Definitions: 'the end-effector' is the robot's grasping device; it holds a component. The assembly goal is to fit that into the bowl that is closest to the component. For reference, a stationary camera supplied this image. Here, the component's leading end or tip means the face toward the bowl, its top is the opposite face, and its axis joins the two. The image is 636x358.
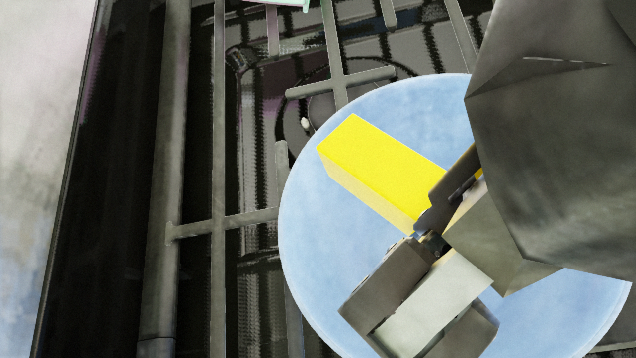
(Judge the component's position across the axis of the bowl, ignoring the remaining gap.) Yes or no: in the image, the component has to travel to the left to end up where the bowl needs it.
No
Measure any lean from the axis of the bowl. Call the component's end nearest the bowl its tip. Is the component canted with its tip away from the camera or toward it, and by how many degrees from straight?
Tip toward the camera, 6°
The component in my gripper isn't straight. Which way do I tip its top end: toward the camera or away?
Toward the camera.
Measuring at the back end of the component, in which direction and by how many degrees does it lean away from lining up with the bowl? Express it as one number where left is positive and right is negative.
+4°
